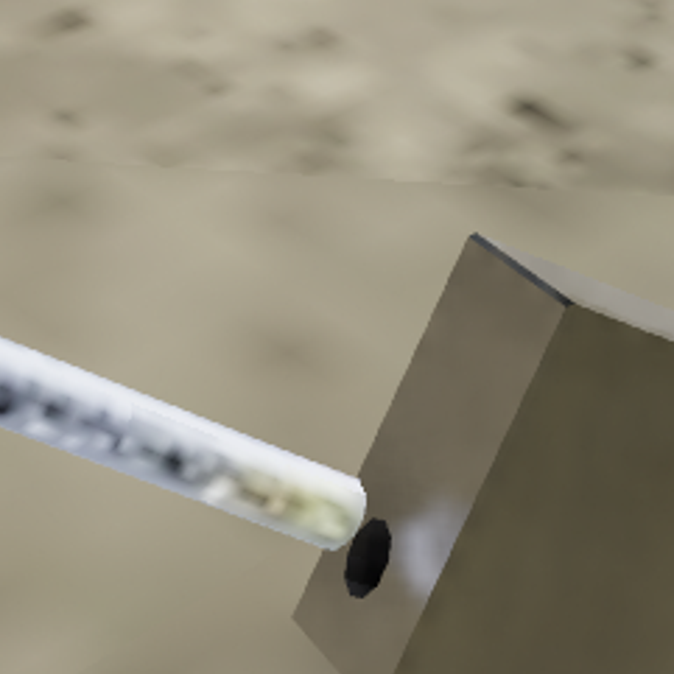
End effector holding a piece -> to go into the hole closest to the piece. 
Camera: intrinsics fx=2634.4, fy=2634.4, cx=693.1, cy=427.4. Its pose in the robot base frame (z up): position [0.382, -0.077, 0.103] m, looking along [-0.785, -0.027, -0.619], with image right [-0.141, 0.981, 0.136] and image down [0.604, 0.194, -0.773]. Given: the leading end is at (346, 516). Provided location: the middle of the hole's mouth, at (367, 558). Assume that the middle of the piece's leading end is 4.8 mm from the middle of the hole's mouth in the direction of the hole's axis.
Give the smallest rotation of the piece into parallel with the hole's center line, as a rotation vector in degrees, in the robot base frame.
[3, 2, 0]

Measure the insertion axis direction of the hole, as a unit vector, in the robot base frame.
[-0.40, 0.79, -0.47]

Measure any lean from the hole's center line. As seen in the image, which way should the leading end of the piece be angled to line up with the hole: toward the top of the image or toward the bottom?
top

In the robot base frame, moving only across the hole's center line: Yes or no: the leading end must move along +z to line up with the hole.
no

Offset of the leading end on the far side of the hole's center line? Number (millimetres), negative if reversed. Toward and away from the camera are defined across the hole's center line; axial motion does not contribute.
-3.0

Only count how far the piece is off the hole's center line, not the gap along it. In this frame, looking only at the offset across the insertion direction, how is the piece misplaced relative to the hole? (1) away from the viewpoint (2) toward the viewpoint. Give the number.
2

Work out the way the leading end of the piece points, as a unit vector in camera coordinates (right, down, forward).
[0.73, 0.33, 0.60]

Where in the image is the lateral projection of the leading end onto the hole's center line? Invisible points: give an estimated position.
(319, 543)

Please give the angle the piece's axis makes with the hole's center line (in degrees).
4 degrees

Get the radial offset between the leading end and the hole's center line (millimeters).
4.1 mm
